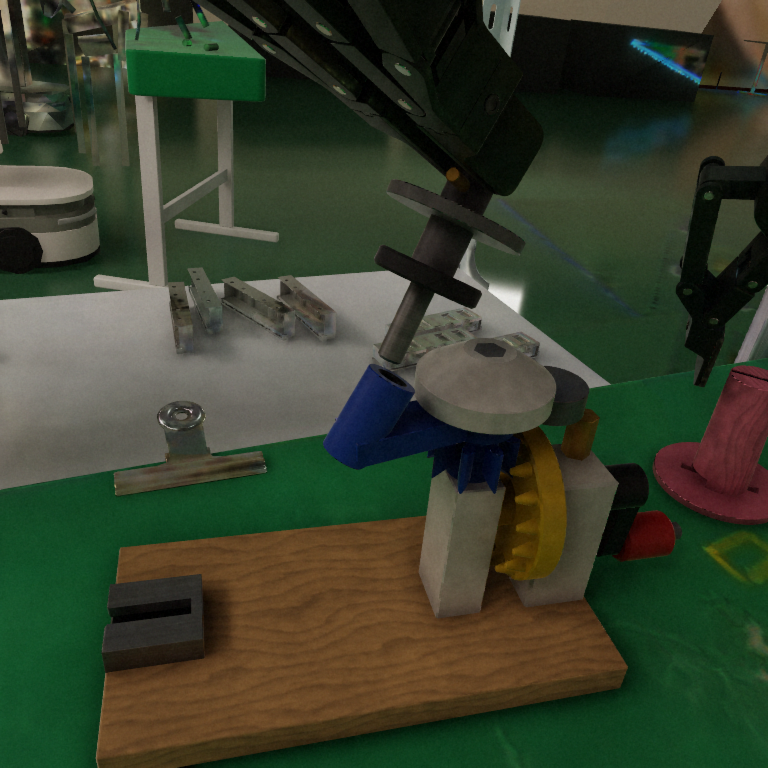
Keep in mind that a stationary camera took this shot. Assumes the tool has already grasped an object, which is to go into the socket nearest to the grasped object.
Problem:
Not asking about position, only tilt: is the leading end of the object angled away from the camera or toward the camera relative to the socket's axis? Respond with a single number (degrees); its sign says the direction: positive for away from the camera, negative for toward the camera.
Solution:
-3.3
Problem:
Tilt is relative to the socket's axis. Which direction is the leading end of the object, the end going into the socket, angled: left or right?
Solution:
right
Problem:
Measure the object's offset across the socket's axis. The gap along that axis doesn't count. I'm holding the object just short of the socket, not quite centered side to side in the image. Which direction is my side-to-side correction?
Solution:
Rightward.
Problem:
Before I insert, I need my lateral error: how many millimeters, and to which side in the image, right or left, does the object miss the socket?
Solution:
4 mm, left
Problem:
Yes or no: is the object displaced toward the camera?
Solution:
Yes
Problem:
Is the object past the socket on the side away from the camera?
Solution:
No
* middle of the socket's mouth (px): (392, 378)
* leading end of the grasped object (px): (388, 359)
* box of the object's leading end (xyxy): [376, 354, 400, 365]
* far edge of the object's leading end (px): (389, 358)
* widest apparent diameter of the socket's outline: 28 px
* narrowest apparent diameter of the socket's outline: 6 px
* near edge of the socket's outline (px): (391, 380)
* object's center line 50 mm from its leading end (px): (459, 208)
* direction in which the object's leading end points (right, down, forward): [-0.42, 0.89, 0.18]
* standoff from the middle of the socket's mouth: 5 mm
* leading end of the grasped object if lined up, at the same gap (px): (400, 364)
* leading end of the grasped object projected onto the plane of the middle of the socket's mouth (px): (380, 373)
